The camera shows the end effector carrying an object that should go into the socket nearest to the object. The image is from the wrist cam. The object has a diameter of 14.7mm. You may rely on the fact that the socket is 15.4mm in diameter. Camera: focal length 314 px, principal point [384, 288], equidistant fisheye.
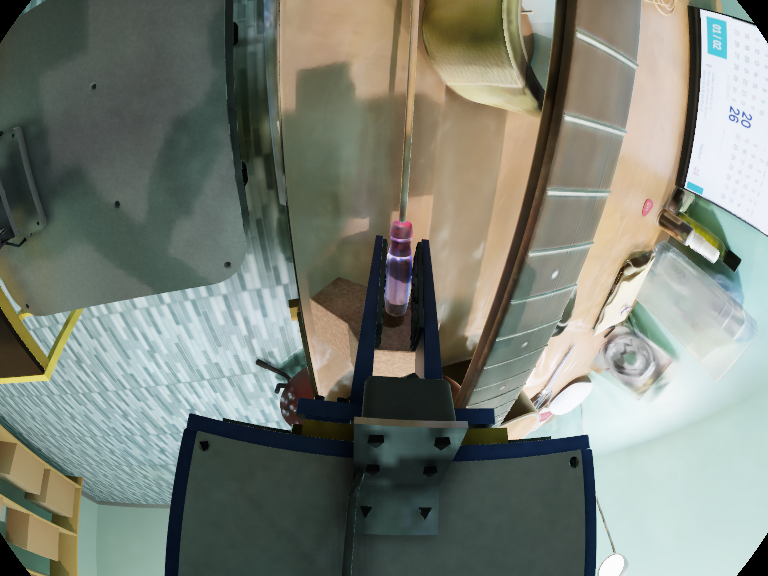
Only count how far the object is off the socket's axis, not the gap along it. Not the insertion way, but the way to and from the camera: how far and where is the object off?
6 mm too far from the camera

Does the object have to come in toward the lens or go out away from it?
in

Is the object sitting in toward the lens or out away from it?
out

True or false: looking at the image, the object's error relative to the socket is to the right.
True

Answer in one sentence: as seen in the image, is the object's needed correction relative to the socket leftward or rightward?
Its needed correction is leftward.

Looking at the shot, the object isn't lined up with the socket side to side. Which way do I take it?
Left

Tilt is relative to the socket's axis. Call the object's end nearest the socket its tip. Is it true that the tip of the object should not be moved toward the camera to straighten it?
Yes

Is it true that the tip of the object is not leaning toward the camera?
No

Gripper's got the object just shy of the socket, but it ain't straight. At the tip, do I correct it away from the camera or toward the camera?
Away
